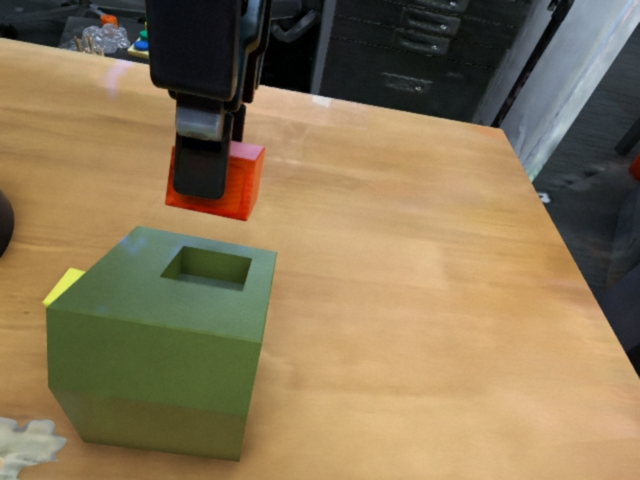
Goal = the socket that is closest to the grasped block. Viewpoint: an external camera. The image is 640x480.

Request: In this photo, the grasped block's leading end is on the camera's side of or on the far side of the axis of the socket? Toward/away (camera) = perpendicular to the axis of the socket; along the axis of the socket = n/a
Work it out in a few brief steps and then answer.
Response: Leading end at (214, 202), socket at (210, 266)
Gap along the axis ≈ 34.2 mm
Pushed straight in, it lands at (206, 263)
Its miss has a component of 2.8 px away from the camera
Scale that way ≈ 0.87 px/mm
Offset = 2.8 / 0.87 = 3.2 mm
So: far side

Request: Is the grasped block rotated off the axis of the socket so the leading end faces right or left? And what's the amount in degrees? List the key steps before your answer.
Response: Leading end at (214, 202)
10 mm back along its center line: (217, 183)
If it were straight, that would be at (217, 183)
The difference has a component of 0.1 px right
At about 2.11 px/mm, that's 0.1 / 2.11 = 0.0 mm
Its rear end leans asin(0.0 / 10) = 0° that way
So: 0°

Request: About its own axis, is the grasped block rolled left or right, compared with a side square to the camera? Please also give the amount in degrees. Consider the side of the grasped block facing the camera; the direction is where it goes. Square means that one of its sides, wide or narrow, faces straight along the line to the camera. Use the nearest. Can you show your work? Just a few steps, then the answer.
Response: Across its leading end, its midline runs from (176, 194) to (252, 210)
Square to the camera, that would run from (175, 196) to (252, 208)
So it's rolled about 10° left
So: left, 10°

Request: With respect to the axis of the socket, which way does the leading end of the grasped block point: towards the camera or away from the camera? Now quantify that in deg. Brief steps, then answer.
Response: If it were straight, the grasped block would be seen about 71° from end-on
It's seen about 72° from end-on
Its rear end leans 72 - 71 = 1° away from the camera, so its leading end points towards the camera
So: towards, 1°

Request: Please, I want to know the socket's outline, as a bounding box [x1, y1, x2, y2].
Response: [159, 245, 252, 291]
